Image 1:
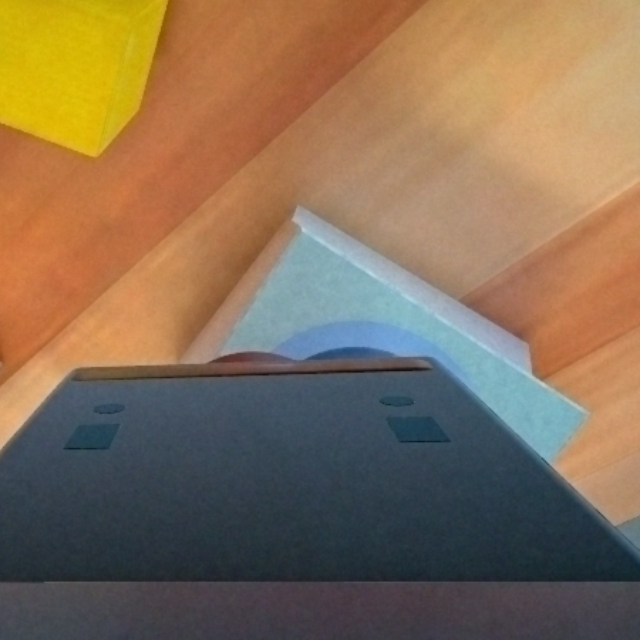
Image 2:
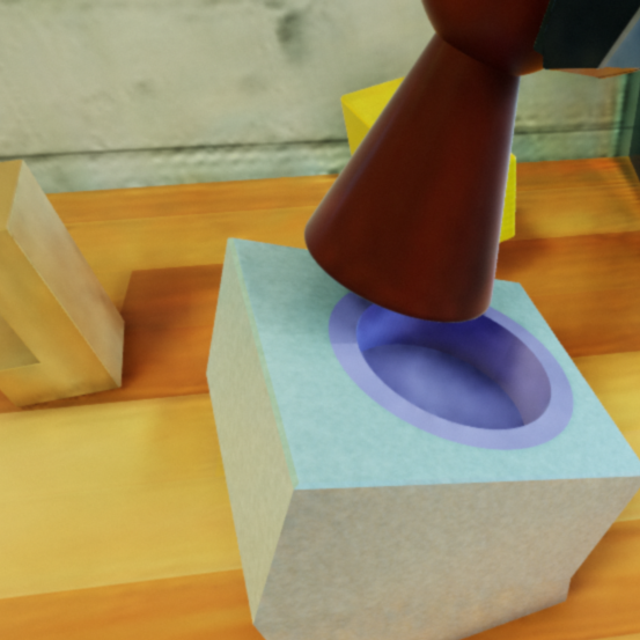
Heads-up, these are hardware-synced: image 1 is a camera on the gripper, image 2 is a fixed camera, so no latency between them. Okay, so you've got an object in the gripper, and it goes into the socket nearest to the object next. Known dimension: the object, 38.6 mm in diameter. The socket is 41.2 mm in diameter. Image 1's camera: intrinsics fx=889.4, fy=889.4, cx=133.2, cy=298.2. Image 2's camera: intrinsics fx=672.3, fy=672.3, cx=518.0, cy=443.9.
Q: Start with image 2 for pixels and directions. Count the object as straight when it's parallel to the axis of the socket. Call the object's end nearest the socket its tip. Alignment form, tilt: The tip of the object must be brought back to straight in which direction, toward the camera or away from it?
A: The tip must be brought back 2.5° away from the camera.
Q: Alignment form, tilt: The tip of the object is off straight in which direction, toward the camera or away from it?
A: The tip is off straight by 2.5° toward the camera.
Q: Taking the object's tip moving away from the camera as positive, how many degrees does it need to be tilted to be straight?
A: 2.5°
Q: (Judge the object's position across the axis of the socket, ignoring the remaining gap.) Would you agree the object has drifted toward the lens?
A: No
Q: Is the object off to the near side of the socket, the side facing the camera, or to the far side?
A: far
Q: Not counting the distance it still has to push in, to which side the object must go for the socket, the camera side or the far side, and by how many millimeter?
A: To the camera side, 10.4 mm.
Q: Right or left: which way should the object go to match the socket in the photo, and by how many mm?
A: Right, 17.1 mm
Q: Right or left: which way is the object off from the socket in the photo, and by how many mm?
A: Left, 17.1 mm
